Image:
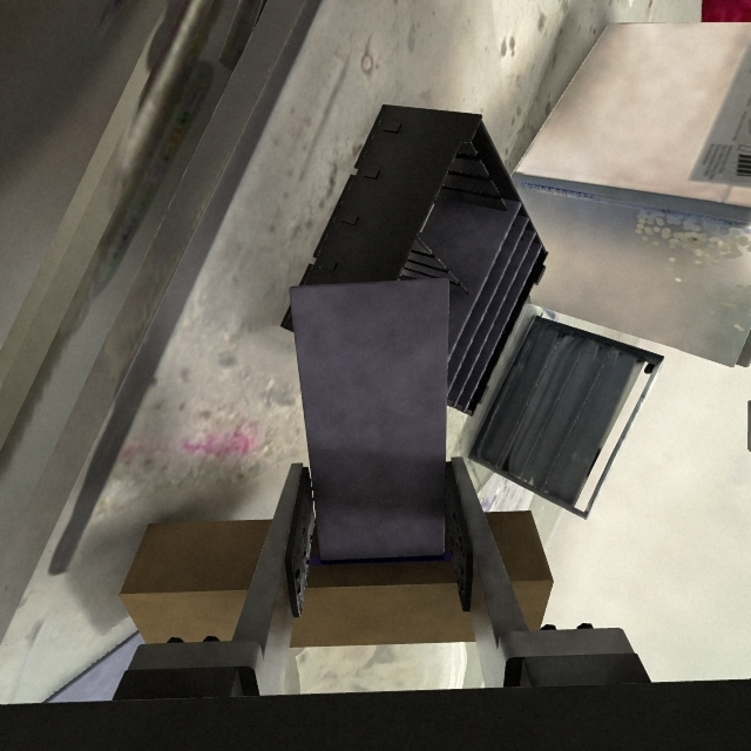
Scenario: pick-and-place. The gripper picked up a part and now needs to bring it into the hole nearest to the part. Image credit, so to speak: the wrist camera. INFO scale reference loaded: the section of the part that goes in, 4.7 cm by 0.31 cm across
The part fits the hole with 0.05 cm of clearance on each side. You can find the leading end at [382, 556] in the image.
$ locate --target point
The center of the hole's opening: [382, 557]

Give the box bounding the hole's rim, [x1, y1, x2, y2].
[319, 551, 445, 564]
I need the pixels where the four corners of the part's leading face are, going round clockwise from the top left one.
[321, 556], [442, 550], [443, 556], [321, 561]
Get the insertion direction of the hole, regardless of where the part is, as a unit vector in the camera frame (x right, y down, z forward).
[0.03, 0.81, 0.59]
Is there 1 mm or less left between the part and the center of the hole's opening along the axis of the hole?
yes
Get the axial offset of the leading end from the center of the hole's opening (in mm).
0.8 mm
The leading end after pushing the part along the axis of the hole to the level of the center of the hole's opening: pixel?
[382, 557]
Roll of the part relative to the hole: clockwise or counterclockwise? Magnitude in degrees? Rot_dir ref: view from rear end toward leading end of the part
counterclockwise, 1°
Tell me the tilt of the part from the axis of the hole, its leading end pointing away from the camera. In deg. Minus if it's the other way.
-10
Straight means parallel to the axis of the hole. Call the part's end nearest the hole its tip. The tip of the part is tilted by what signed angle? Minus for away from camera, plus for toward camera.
+10°
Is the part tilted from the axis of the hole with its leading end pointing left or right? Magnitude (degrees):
0°
